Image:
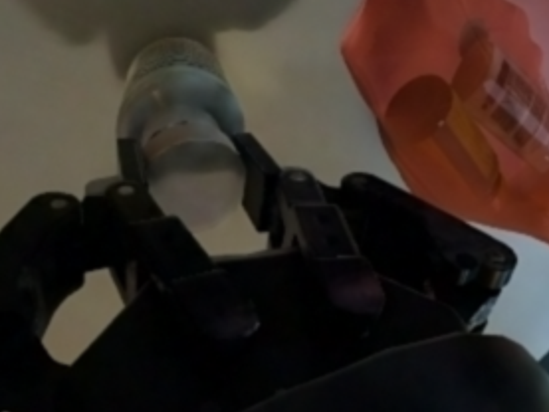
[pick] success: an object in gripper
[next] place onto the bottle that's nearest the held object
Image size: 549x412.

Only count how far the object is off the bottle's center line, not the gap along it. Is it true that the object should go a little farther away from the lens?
No
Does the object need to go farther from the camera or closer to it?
Closer to the camera, by 2 mm.
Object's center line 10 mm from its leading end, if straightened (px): (188, 185)
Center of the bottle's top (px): (183, 159)
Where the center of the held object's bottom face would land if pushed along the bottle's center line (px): (185, 162)
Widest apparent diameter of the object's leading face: 106 px
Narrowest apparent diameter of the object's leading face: 88 px
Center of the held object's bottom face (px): (186, 171)
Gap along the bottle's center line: 7 mm
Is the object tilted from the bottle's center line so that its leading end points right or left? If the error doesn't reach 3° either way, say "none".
Left
